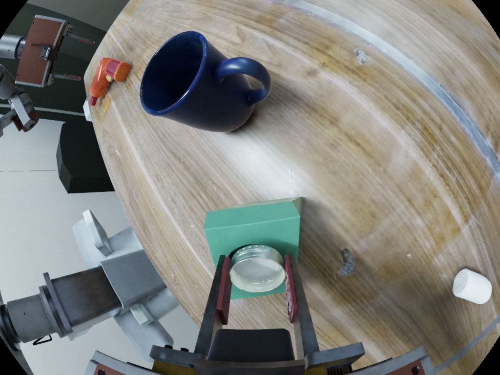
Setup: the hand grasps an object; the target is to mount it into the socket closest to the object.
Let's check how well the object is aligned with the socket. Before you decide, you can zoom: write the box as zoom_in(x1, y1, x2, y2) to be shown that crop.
zoom_in(210, 190, 310, 290)
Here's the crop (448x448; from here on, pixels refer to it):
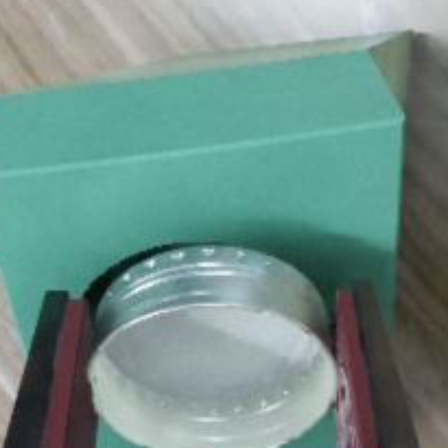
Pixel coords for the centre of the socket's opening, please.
x=188, y=327
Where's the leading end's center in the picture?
x=211, y=327
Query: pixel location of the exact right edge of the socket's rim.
x=301, y=307
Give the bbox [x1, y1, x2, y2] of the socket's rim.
[73, 242, 301, 398]
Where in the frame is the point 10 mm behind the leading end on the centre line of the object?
x=211, y=372
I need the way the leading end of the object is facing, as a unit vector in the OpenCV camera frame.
[0.02, -0.43, 0.90]
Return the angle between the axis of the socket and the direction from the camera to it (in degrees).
47°
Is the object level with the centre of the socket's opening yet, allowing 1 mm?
No
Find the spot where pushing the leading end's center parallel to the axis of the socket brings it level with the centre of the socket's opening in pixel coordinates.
x=204, y=289
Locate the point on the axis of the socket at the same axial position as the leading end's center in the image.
x=193, y=364
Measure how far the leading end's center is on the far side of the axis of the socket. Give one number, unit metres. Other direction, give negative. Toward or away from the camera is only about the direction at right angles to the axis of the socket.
-0.0087
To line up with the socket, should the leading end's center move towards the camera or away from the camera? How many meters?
Away, 0.0087 m
